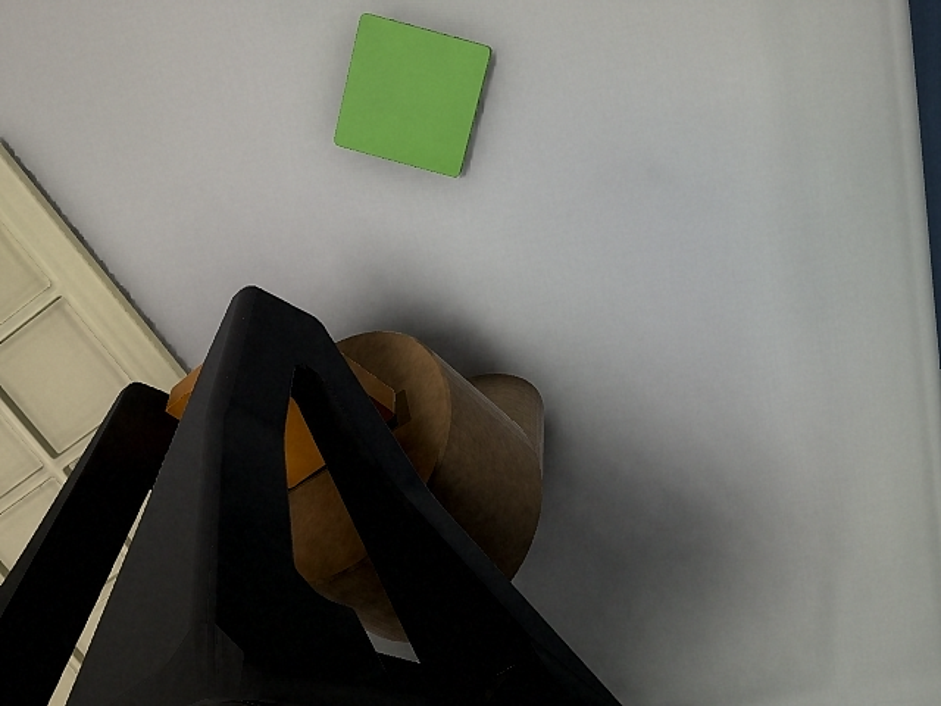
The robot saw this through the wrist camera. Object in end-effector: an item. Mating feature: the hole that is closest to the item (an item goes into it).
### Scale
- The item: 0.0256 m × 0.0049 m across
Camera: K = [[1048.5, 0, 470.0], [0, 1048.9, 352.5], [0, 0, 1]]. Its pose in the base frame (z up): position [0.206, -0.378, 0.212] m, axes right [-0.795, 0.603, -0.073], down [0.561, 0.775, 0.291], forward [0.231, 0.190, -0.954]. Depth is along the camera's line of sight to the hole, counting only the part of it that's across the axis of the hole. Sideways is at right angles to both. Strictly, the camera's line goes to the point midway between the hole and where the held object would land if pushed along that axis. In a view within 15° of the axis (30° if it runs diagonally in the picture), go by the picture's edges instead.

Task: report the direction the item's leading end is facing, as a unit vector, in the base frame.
[-0.12, 0.92, -0.38]

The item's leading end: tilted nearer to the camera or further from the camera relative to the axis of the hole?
nearer

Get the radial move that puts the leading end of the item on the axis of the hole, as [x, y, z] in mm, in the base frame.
[3.7, -1.5, -2.4]

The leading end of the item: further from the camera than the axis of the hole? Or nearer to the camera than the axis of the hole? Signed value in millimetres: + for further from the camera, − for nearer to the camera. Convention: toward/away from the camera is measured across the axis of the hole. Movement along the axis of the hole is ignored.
-4.3

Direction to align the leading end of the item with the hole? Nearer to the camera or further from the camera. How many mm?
4.3 mm further

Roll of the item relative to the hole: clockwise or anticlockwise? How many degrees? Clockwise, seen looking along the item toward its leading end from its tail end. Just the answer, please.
4° clockwise

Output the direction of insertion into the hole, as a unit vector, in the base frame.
[0.00, 0.84, -0.55]

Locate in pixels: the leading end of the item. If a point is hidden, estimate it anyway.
(342, 442)

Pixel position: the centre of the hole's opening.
(332, 450)

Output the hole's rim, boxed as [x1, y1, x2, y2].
[271, 399, 398, 500]

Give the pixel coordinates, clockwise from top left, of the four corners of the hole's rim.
(271, 473), (392, 399), (398, 425), (274, 500)

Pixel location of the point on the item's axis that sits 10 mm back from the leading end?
(295, 411)

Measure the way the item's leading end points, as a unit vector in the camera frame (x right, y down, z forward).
[0.67, 0.53, 0.51]

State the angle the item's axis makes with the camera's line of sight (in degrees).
62

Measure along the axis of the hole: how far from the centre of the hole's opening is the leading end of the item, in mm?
2.9 mm

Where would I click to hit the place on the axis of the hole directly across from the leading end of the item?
(321, 442)

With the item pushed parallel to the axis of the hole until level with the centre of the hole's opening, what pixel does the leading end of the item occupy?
(353, 450)
